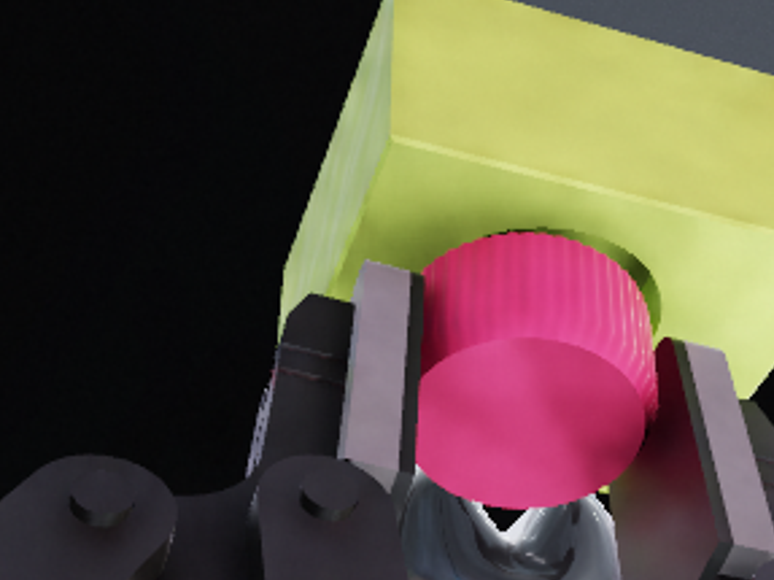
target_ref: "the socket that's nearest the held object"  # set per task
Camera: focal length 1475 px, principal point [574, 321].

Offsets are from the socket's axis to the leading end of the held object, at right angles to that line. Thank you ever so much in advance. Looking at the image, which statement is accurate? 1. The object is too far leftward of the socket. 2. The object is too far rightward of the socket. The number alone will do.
1
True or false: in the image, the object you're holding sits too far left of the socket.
True
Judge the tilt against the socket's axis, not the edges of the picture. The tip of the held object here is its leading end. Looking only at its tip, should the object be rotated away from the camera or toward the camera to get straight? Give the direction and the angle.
Toward the camera, 8°
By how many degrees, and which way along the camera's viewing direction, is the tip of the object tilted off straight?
8° away from the camera
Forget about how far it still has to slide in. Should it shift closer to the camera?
No
